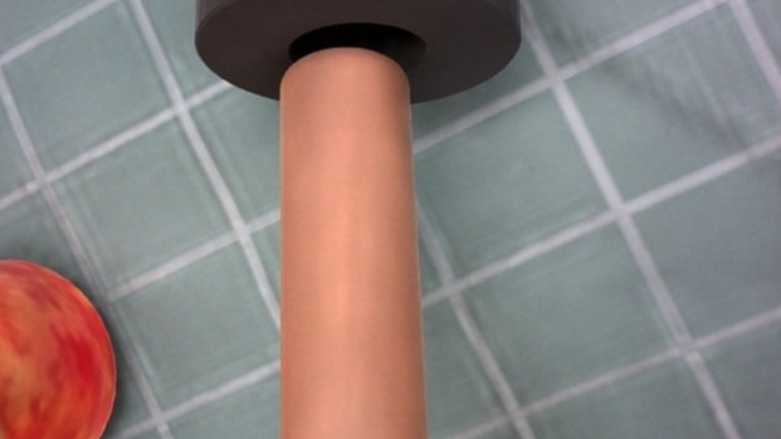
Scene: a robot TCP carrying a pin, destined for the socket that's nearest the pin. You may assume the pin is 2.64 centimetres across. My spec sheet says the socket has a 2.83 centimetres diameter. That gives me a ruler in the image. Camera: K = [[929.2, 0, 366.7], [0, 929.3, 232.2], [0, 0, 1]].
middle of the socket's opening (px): x=358, y=53
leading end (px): x=344, y=75
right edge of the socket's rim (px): x=428, y=52
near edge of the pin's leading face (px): x=343, y=41
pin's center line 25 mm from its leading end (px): x=347, y=186
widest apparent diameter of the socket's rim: 140 px
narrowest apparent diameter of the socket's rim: 57 px
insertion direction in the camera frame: [-0.01, -0.98, 0.22]
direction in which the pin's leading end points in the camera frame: [-0.03, -0.93, 0.36]
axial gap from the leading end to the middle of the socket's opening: 2.8 mm

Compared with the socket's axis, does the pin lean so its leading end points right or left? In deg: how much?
1° left

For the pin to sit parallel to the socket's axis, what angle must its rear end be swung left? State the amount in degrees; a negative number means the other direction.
1

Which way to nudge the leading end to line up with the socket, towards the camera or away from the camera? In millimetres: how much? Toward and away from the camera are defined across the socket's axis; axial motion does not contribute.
4.5 mm towards

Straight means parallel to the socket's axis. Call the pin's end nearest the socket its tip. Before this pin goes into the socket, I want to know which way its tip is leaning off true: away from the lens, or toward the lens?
Away from the lens

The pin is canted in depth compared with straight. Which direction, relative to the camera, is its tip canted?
Away from the camera

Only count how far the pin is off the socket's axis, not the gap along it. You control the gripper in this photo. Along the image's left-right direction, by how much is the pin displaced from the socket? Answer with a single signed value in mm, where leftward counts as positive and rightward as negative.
+2.9 mm
